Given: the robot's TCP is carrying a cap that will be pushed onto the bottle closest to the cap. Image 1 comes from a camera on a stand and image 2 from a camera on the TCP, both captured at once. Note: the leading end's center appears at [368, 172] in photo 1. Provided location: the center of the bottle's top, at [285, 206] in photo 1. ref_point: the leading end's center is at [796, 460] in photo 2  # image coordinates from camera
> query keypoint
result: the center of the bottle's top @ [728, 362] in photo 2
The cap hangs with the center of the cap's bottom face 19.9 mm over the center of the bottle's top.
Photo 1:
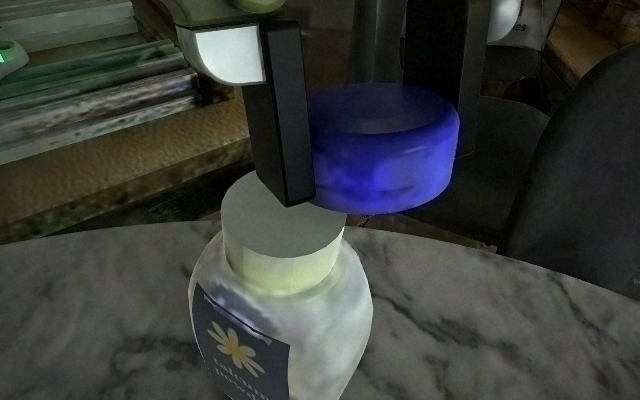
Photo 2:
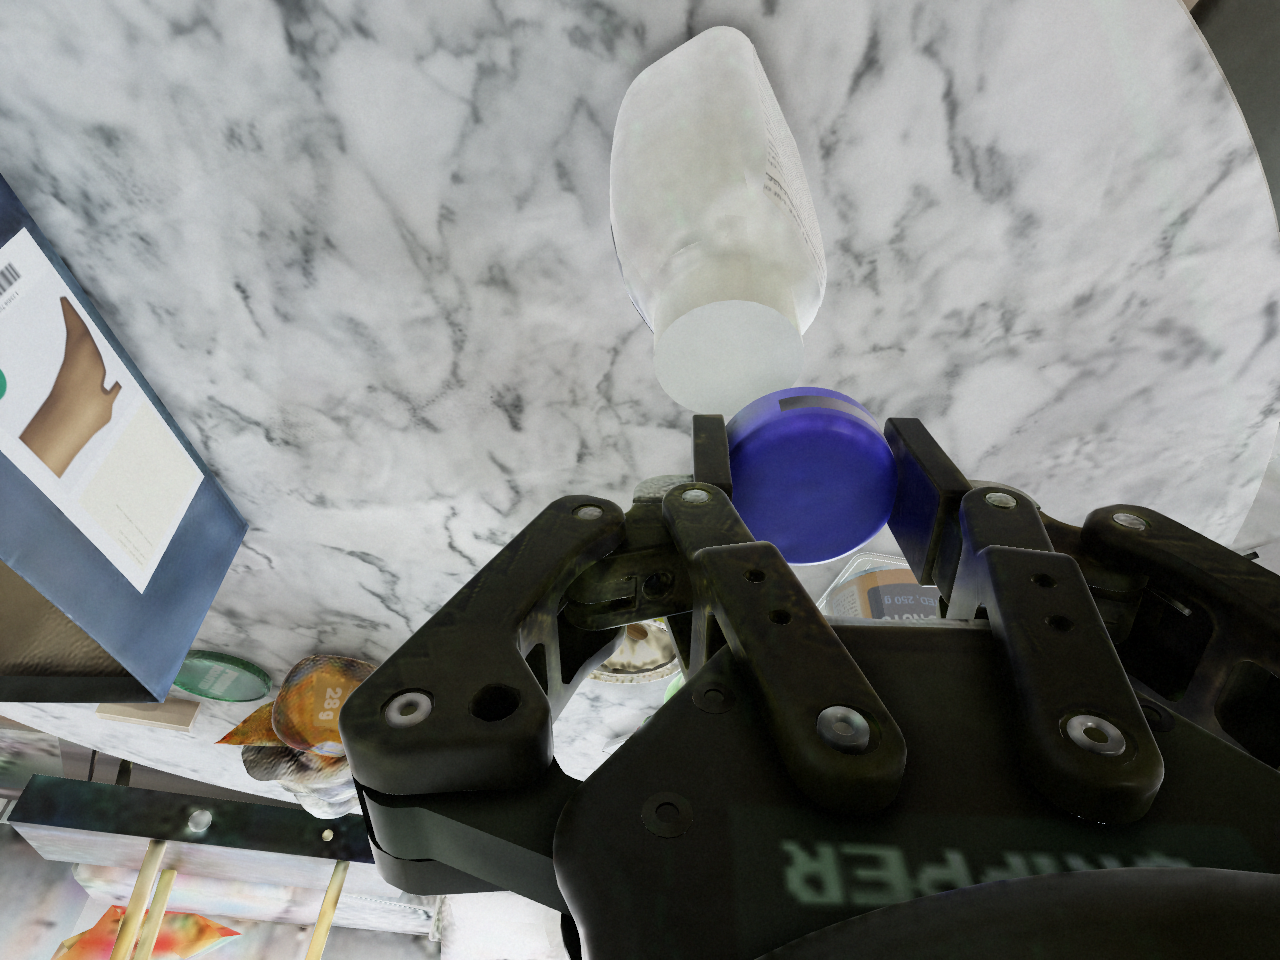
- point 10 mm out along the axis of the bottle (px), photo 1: [286, 181]
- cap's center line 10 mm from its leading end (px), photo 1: [369, 134]
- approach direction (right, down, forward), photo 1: [-0.09, 0.69, 0.72]
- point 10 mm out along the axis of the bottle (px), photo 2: [730, 390]
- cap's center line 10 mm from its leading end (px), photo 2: [802, 482]
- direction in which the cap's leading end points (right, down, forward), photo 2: [0.05, -0.53, 0.85]
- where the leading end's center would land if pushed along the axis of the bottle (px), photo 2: [788, 403]
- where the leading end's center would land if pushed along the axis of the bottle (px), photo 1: [356, 223]
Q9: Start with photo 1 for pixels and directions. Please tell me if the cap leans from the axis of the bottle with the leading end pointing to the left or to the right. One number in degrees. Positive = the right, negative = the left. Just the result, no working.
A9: 10
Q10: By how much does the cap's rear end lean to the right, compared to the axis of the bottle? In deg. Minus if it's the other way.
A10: -10
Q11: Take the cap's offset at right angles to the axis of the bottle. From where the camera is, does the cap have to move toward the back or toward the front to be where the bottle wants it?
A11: back
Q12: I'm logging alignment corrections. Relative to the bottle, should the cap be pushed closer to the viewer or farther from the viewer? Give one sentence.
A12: It should be pushed farther from the viewer.
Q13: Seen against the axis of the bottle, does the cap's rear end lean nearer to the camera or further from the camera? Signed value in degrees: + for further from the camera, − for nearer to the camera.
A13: 14
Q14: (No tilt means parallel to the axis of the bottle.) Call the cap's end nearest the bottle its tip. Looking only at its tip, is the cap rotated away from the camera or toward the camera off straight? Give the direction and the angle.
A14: Toward the camera, 14°
